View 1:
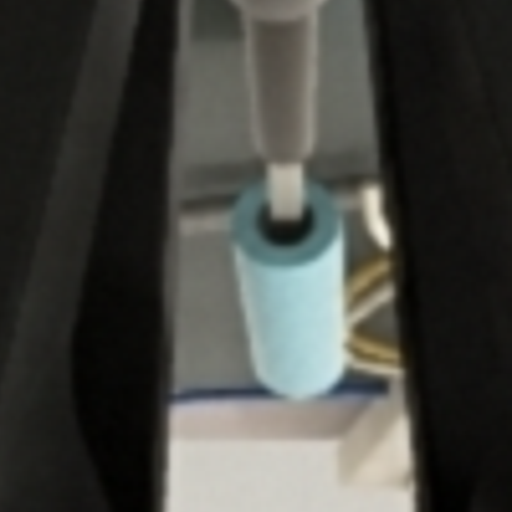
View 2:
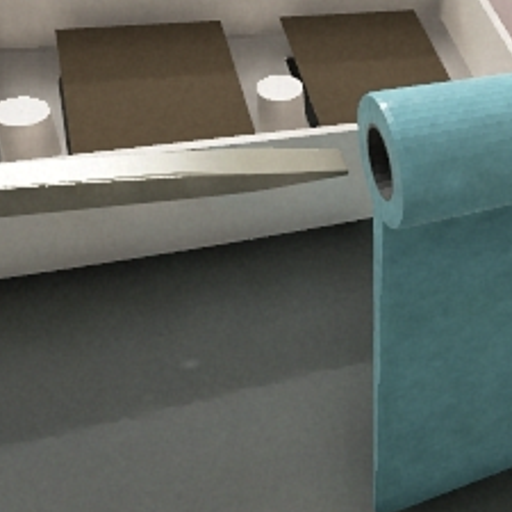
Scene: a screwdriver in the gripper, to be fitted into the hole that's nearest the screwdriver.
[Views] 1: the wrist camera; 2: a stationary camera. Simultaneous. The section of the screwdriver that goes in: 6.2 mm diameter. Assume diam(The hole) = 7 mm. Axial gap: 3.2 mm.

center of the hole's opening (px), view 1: [285, 221]
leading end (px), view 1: [287, 216]
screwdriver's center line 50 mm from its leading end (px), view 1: [281, 71]
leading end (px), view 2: [344, 161]
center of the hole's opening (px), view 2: [379, 162]
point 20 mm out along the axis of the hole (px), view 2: [143, 204]
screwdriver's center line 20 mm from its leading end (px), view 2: [94, 182]
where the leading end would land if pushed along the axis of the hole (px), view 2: [378, 155]
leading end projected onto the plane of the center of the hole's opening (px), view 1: [287, 225]
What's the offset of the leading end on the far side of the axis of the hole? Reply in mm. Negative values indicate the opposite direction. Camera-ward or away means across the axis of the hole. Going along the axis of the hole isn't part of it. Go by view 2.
0
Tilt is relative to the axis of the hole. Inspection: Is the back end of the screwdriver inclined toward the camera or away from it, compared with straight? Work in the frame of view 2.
The back end is inclined 3.1° toward the camera.
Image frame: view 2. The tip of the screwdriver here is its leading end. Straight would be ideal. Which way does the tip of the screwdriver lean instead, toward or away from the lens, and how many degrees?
Away from the lens, 3.1°
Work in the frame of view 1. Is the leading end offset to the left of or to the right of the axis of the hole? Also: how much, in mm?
0 mm
